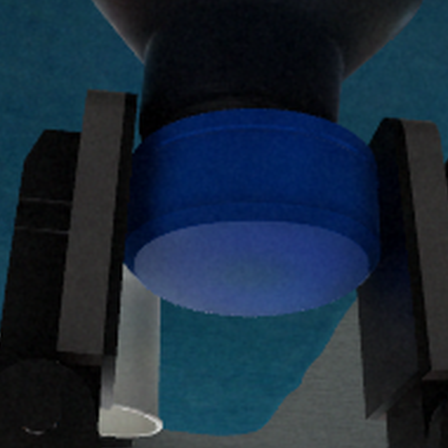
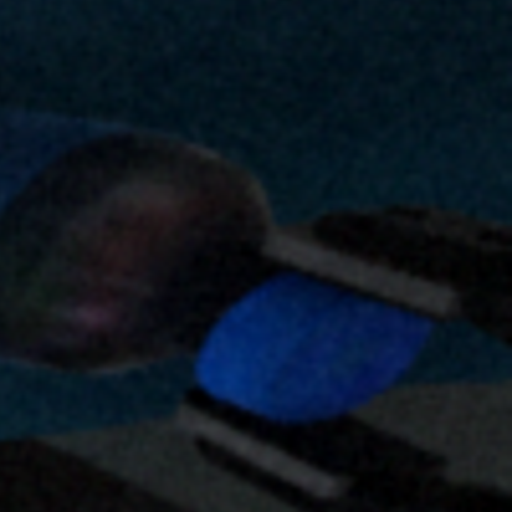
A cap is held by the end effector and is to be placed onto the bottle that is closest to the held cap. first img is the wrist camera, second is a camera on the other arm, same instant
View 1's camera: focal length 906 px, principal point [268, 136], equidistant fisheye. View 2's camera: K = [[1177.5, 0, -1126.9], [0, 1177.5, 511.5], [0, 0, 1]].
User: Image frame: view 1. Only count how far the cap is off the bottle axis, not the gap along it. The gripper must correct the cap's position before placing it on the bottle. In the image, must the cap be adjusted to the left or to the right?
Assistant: To the left
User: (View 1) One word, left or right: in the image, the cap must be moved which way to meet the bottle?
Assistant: left
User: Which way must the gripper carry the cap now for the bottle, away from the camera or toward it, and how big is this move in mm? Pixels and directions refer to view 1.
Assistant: Toward the camera, 1.6 mm.
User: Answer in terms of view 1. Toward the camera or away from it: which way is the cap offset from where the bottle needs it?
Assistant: Away
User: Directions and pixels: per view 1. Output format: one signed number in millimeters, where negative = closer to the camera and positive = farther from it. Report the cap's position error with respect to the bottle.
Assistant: 1.6
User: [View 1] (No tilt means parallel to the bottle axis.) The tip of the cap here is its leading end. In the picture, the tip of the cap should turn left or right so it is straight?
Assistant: right
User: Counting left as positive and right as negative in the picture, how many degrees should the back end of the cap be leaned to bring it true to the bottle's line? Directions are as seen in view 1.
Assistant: 5°
